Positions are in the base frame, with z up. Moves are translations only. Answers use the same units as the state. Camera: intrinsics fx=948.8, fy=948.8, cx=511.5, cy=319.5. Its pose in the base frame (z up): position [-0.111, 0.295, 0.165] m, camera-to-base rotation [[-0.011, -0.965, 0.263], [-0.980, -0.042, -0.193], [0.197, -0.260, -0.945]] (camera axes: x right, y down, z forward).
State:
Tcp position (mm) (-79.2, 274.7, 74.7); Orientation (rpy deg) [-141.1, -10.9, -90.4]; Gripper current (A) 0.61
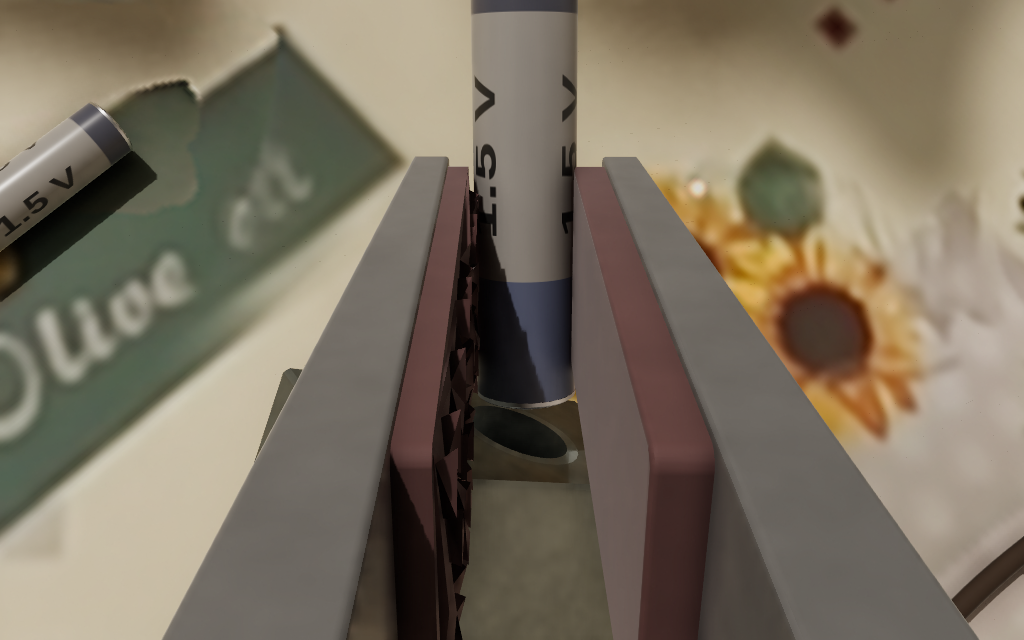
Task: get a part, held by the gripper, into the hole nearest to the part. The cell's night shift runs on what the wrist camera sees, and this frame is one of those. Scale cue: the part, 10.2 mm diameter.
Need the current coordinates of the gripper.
(-79.2, 274.7, 74.7)
